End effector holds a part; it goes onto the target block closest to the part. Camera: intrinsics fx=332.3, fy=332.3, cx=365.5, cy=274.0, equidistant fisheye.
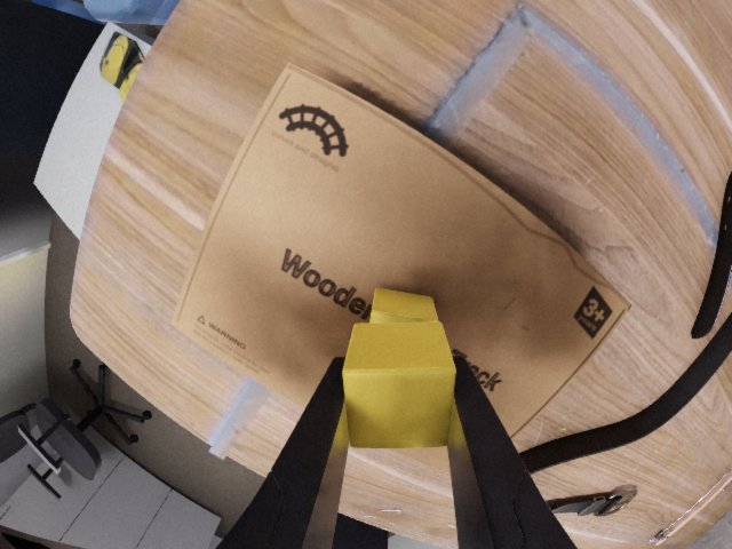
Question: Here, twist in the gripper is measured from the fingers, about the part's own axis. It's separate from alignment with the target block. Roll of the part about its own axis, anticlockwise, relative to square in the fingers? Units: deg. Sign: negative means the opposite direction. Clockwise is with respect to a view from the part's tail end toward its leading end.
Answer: 1

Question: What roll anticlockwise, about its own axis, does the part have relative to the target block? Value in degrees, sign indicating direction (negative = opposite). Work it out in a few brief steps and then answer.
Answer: Across its leading end, its midline runs from [356, 359] to [440, 358]
Matched to the target block, that would run from [356, 352] to [438, 365]
So it's rolled about 12° anticlockwise
Answer: 12

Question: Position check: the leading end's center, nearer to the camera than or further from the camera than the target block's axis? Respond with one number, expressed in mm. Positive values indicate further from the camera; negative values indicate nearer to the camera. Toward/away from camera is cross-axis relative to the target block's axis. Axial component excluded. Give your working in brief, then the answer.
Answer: Leading end at [398, 359], target block at [399, 346]
Gap along the axis ≈ 24.5 mm
Pushed straight on, it lands at [397, 323]
Its miss has a component of 22.5 px nearer to the camera
Scale that way ≈ 2.35 px/mm
Offset = 22.5 / 2.35 = 9.6 mm
Answer: -9.6

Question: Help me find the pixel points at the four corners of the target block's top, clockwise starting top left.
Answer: [371, 310], [440, 321], [424, 377], [361, 367]

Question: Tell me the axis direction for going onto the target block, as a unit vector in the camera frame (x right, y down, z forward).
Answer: [0.08, -0.31, 0.95]

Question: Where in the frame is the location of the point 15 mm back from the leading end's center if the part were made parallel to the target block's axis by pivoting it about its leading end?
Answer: [398, 389]
